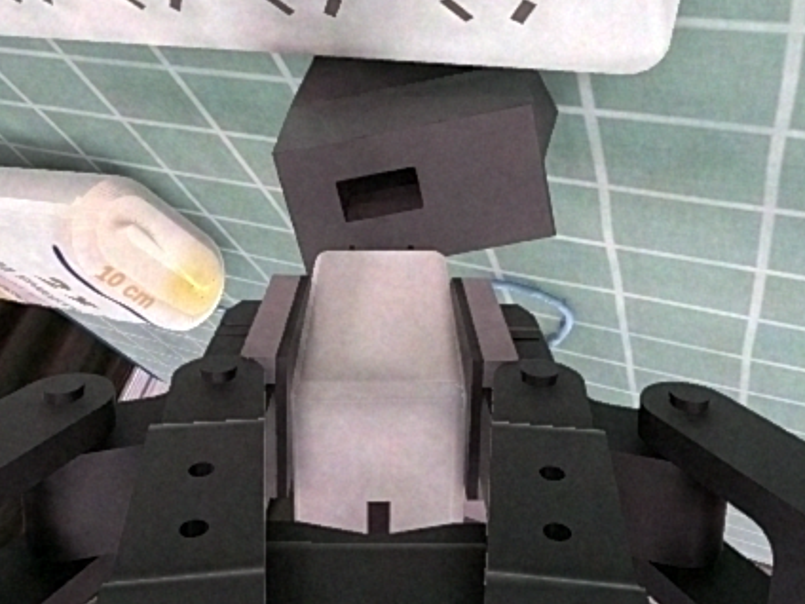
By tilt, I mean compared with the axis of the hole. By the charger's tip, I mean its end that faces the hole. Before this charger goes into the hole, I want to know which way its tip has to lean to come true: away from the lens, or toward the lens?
Toward the lens

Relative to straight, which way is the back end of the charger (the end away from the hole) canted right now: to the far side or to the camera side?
Camera side

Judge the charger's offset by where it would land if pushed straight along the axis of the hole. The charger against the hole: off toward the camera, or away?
away

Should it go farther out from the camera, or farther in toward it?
Farther in toward the camera, 10.1 mm.

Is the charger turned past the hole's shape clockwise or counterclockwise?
clockwise

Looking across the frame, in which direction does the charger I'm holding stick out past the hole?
To the right.
